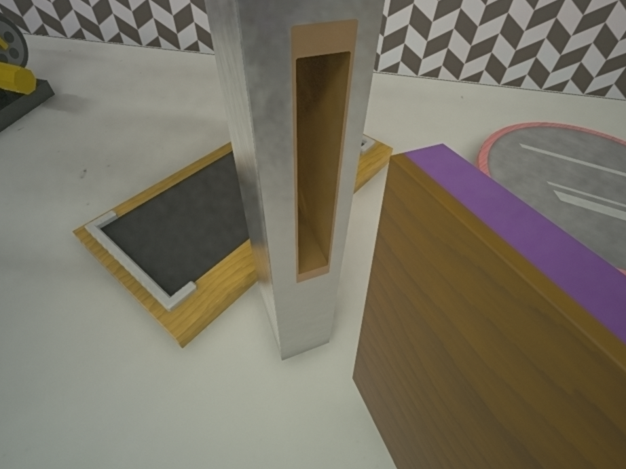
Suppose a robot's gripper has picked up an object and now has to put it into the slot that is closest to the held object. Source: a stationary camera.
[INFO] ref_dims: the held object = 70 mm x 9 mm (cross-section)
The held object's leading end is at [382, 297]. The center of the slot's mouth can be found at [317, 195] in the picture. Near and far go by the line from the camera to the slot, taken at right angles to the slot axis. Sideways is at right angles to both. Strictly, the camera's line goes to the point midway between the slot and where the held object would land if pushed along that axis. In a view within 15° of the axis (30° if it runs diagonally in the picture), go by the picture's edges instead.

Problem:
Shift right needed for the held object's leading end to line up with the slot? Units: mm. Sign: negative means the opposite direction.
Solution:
-1.7
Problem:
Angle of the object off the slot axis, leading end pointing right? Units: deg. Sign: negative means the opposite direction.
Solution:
-3.7
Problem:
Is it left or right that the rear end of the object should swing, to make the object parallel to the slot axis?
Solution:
left
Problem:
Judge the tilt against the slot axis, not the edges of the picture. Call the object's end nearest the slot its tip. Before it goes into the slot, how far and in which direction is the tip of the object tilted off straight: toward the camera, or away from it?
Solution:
6.2° away from the camera
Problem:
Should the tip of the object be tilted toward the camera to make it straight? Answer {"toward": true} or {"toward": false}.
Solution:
{"toward": true}
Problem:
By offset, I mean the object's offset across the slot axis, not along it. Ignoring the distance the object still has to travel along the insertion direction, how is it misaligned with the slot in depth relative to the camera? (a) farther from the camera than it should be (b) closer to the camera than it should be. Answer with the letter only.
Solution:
a
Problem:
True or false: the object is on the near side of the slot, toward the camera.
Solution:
False
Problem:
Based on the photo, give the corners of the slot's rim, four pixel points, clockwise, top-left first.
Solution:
[295, 58], [351, 50], [327, 265], [298, 274]
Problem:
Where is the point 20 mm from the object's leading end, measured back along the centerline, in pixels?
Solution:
[444, 388]
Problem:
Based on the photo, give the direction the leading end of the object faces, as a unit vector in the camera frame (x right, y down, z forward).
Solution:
[-0.39, -0.63, 0.68]
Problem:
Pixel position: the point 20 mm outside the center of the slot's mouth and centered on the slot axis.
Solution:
[349, 253]
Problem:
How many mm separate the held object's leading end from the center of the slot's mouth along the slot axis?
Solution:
32.4 mm
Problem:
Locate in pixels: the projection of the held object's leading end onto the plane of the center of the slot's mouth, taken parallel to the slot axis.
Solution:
[323, 194]
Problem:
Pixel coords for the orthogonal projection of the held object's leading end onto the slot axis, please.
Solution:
[375, 299]
